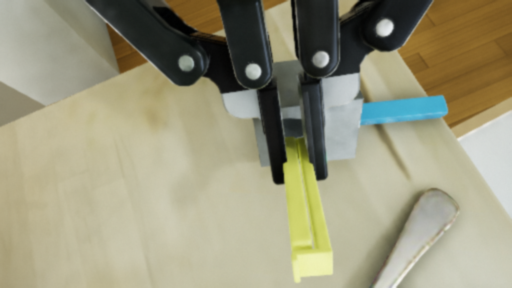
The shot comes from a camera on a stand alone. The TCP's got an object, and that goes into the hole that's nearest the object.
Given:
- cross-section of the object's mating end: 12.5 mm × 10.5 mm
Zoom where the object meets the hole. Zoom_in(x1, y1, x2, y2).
zoom_in(150, 48, 390, 288)
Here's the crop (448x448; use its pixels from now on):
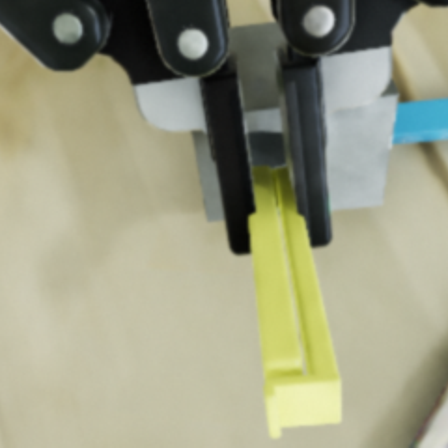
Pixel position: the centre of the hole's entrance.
(263, 151)
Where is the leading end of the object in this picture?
(269, 183)
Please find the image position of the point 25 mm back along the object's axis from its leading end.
(282, 262)
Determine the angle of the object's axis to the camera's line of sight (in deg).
36
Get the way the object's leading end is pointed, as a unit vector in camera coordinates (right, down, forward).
[0.01, -0.58, 0.81]
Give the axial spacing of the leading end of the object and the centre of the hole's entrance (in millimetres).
18.9
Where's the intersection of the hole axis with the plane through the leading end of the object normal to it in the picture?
(271, 204)
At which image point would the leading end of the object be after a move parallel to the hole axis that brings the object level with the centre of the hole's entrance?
(261, 129)
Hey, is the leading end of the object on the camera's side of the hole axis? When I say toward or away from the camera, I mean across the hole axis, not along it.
Yes
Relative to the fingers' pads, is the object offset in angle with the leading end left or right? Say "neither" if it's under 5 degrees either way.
neither
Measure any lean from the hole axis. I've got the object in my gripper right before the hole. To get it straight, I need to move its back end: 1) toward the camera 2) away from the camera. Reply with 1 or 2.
2
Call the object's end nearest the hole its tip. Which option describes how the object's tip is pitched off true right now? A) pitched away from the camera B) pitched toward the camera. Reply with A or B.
A
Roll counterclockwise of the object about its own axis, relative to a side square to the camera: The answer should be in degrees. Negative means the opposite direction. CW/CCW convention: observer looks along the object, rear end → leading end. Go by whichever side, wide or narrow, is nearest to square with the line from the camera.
-3
